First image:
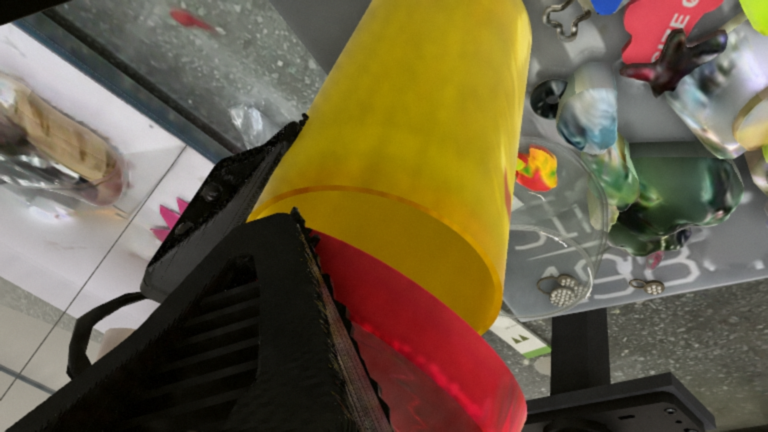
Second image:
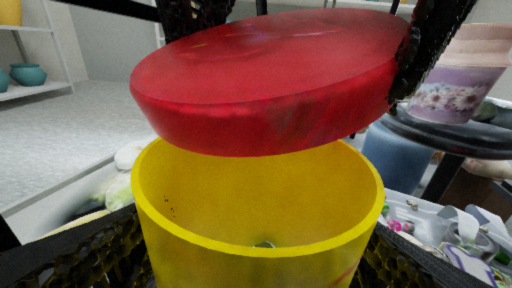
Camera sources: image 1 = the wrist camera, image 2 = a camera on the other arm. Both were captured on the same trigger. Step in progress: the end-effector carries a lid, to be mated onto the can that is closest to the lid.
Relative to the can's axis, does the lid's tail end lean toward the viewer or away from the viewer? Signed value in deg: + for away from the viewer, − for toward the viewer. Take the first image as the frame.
11.0
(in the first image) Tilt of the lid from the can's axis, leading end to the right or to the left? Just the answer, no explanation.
right
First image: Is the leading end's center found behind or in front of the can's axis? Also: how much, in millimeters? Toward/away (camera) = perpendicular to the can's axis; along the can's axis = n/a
in front, 13.6 mm
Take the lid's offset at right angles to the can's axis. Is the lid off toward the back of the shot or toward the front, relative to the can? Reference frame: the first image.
Toward the front
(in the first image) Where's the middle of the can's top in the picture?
[367, 283]
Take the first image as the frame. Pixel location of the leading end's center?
[367, 337]
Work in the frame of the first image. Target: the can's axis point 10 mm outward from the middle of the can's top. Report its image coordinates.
[359, 309]
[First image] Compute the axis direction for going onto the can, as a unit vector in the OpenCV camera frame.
[0.22, -0.71, 0.67]
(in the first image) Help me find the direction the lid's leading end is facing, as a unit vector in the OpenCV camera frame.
[0.51, -0.71, 0.49]
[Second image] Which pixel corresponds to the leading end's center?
[265, 75]
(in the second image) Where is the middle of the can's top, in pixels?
[259, 152]
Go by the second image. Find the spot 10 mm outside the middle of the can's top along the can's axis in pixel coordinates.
[261, 127]
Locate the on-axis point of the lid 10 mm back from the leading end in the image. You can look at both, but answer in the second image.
[261, 47]
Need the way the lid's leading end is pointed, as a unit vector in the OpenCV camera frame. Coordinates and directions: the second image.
[0.16, 0.75, 0.65]
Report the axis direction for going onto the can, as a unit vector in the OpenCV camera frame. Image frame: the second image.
[-0.07, 0.90, 0.44]
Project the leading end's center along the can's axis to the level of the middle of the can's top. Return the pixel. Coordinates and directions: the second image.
[259, 137]
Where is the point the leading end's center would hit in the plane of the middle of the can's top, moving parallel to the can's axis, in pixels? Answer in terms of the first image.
[388, 261]
